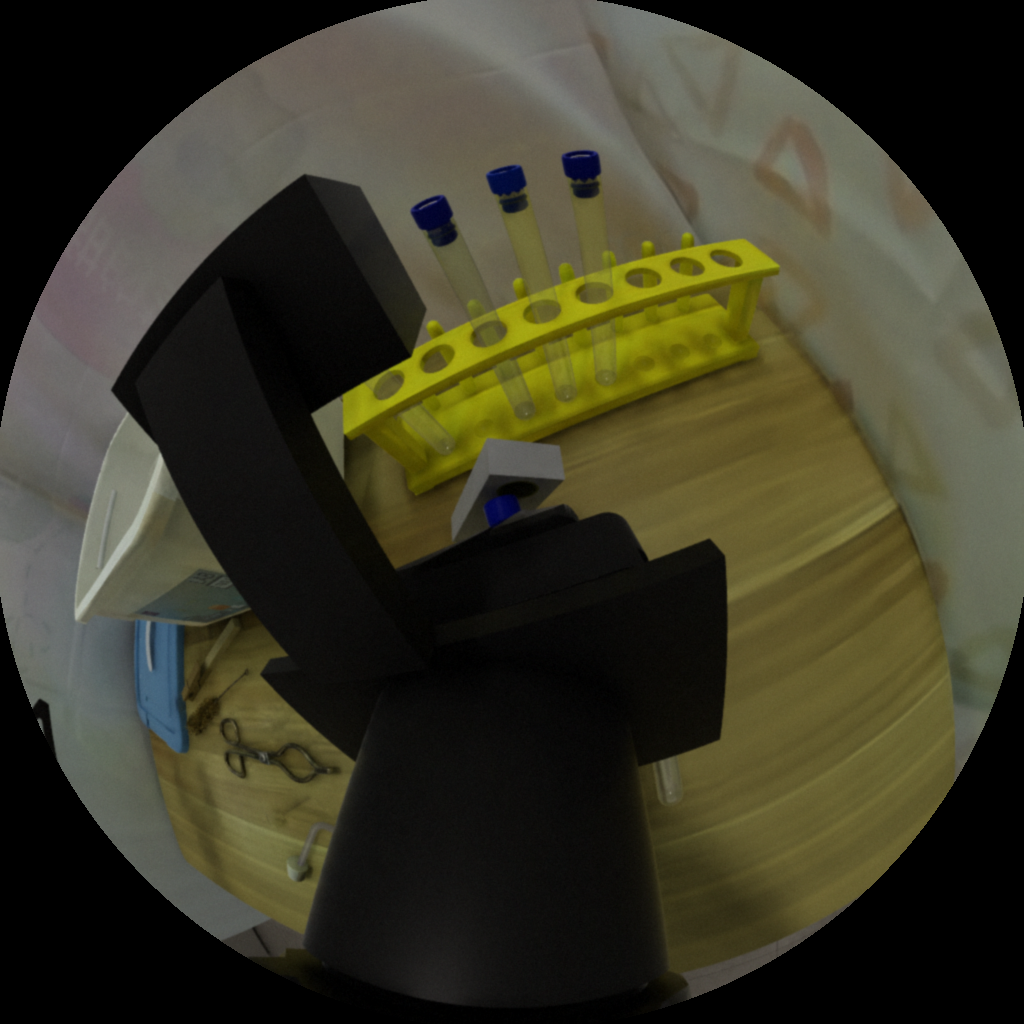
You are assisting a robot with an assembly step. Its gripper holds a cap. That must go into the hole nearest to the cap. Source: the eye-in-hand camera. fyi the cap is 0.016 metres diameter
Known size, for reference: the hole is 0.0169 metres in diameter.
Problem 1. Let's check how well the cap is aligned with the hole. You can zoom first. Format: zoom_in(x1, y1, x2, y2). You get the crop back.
zoom_in(430, 440, 550, 560)
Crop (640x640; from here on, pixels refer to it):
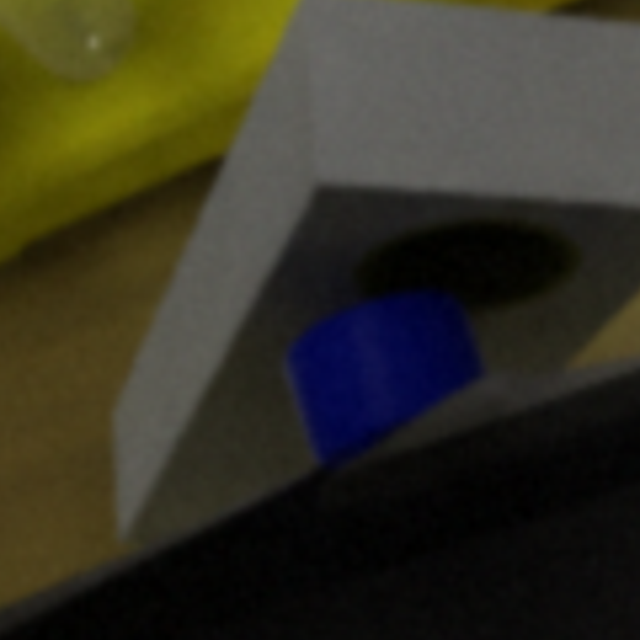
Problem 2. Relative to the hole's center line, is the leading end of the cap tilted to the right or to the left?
left
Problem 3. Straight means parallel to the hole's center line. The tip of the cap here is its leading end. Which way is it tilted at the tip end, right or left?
left
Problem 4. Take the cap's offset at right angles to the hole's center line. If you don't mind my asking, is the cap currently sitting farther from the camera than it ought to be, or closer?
farther
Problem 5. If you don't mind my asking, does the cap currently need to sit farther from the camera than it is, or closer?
closer
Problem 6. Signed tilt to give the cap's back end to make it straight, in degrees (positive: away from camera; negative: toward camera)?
-7°
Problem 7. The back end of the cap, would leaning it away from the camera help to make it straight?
No
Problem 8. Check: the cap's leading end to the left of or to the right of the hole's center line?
left
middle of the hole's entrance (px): (467, 269)
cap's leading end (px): (371, 328)
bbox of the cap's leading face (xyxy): [281, 287, 461, 366]
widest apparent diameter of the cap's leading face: 190 px
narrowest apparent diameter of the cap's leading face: 53 px
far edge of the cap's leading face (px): (373, 354)
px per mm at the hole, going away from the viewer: 5.0
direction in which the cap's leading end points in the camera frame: [-0.32, -0.92, 0.24]
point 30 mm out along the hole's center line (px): (502, 619)
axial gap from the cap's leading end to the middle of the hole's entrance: 3 mm
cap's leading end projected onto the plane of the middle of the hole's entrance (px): (369, 298)
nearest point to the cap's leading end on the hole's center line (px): (470, 300)
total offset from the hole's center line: 9 mm
